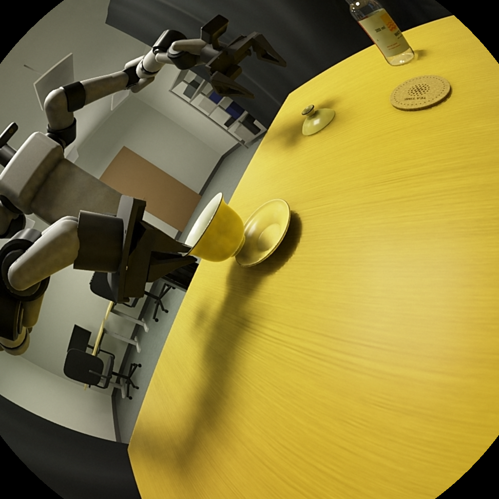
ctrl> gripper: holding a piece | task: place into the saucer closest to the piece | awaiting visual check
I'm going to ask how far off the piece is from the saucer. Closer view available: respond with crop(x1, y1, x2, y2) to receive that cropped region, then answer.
crop(160, 180, 320, 340)
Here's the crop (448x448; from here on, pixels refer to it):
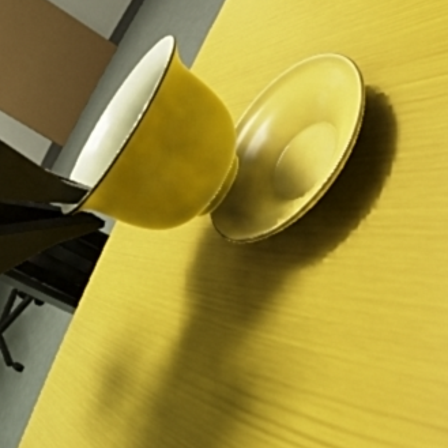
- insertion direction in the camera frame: [0.74, 0.47, 0.49]
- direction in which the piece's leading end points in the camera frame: [0.79, 0.47, 0.39]
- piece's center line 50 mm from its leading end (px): (125, 130)
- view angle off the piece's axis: 70.0 degrees
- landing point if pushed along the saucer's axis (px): (223, 189)
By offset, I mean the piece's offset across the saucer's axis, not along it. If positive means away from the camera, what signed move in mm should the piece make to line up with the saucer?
-18.7 mm
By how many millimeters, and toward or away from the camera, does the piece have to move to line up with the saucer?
18.7 mm toward the camera.
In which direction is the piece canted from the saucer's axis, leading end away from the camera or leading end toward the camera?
toward
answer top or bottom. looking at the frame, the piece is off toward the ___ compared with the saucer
bottom
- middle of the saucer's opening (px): (278, 141)
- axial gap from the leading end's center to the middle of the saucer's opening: 4.1 mm
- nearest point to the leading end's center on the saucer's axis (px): (271, 137)
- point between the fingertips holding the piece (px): (101, 208)
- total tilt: 6.1 degrees
